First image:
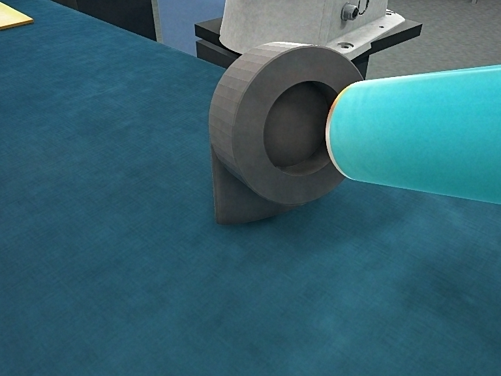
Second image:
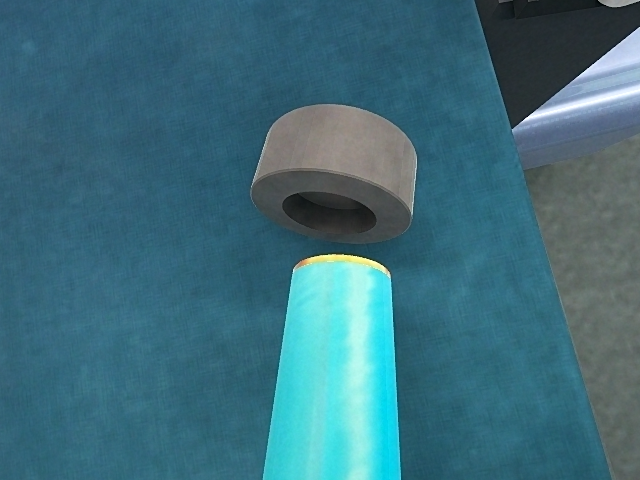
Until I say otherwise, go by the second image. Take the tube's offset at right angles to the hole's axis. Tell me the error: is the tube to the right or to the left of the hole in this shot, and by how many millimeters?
To the right, 10.4 millimeters

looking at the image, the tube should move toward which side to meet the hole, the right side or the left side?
the left side

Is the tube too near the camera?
Yes

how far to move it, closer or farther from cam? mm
farther, 4.1 mm

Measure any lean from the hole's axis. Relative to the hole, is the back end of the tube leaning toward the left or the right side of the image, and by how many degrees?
Toward the right side, 6 degrees

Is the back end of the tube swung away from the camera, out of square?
No
